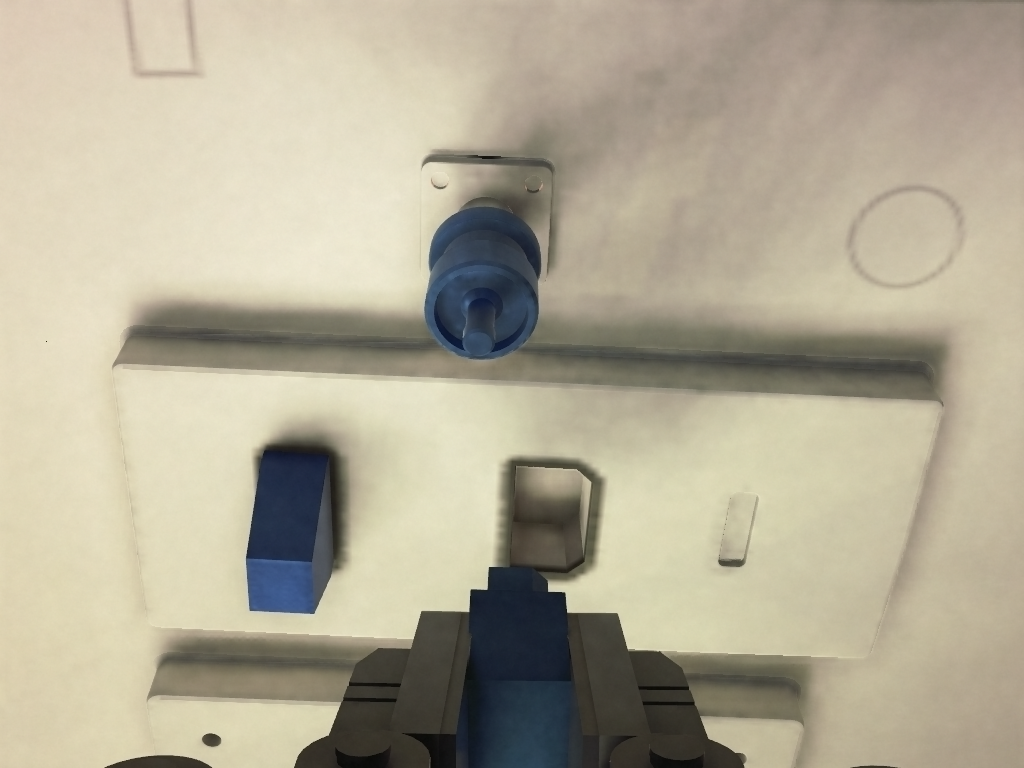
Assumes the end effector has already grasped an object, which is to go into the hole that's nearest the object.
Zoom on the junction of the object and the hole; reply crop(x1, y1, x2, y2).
crop(220, 278, 710, 768)
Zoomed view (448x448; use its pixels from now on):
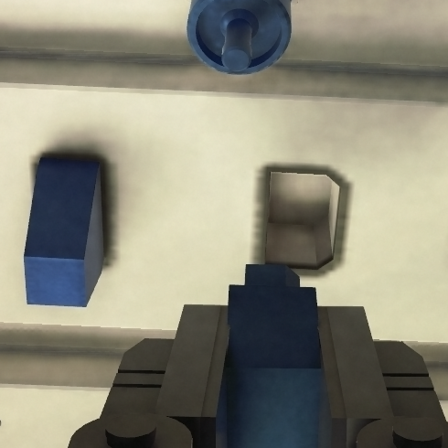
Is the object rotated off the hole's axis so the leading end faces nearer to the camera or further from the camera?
further
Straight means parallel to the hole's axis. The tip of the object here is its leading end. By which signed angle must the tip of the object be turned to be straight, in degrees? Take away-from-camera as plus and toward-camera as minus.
-7°
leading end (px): (271, 311)
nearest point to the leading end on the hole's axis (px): (305, 314)
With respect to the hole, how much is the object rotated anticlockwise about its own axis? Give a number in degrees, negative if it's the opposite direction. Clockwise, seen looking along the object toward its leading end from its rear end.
3
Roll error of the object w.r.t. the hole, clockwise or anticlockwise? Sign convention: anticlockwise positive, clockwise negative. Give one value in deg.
3
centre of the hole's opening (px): (301, 222)
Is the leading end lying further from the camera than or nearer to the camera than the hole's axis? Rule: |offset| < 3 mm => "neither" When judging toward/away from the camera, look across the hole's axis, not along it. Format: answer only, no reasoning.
neither
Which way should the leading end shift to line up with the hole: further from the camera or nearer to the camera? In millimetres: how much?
1 mm further
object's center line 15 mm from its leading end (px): (271, 378)
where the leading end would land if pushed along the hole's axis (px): (271, 219)
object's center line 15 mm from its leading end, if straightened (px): (272, 389)
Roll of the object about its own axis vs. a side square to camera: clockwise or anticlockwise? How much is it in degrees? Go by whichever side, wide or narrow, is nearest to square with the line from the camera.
1° clockwise
